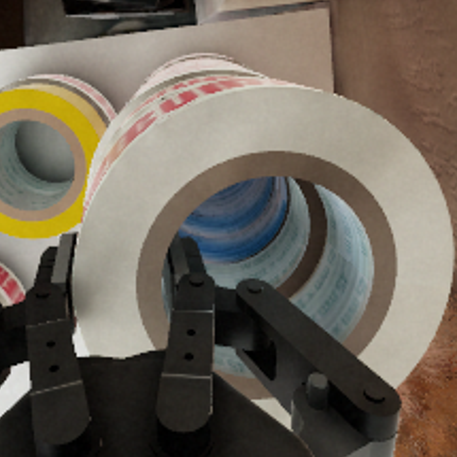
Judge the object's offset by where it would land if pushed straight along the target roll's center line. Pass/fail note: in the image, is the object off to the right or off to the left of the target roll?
Off to the right
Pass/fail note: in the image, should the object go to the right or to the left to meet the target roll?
To the left
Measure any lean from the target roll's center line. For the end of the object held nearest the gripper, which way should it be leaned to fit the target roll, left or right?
left
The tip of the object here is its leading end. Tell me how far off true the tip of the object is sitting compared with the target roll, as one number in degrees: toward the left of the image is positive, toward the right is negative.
7°
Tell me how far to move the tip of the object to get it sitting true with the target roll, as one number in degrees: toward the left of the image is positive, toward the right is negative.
-7°
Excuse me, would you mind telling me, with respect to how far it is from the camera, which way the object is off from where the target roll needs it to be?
Too near the camera
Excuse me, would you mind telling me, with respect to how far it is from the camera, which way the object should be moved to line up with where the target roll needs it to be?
Farther from the camera
